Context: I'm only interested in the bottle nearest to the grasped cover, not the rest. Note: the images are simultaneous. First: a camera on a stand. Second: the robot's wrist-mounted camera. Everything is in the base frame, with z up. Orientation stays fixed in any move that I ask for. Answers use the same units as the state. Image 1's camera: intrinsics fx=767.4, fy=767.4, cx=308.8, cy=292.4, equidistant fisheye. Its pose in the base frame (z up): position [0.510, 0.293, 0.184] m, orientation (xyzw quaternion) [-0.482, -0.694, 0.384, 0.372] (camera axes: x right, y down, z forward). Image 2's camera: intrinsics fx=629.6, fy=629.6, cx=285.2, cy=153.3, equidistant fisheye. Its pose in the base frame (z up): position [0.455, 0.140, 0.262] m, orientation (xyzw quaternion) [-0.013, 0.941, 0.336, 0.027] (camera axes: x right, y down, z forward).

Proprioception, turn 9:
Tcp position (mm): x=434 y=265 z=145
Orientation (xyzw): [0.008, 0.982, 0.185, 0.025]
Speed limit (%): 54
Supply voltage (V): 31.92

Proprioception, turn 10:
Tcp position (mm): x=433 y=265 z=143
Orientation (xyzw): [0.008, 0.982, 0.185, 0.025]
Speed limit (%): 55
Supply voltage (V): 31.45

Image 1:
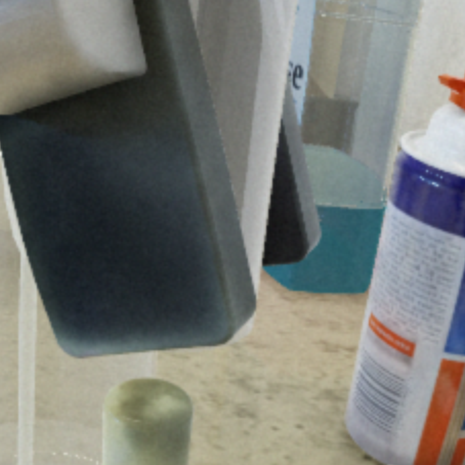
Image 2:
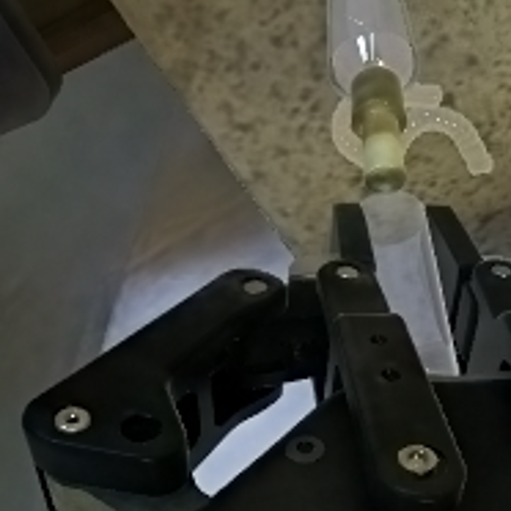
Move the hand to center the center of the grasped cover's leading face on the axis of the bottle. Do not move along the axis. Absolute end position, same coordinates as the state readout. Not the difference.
x=433 y=263 z=143

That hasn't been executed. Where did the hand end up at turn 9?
x=434 y=265 z=145

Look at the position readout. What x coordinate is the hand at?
433

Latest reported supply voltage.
31.45 V

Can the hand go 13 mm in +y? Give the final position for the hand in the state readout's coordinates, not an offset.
x=433 y=278 z=143
